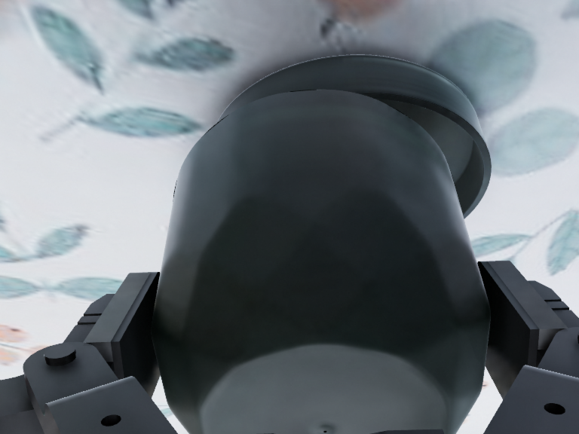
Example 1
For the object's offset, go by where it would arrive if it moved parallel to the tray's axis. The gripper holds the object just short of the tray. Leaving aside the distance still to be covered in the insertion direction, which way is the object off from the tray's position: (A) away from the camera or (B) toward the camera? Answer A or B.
B
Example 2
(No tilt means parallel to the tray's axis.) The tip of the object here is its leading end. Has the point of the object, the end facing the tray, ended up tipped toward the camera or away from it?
Away from it
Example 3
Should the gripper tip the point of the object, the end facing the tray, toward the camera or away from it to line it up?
Toward the camera
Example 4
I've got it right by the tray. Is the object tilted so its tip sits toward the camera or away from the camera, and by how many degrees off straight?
Tip away from the camera, 21.1°
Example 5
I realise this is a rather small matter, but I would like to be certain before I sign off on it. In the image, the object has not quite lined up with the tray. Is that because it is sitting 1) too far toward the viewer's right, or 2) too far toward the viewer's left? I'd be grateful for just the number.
2
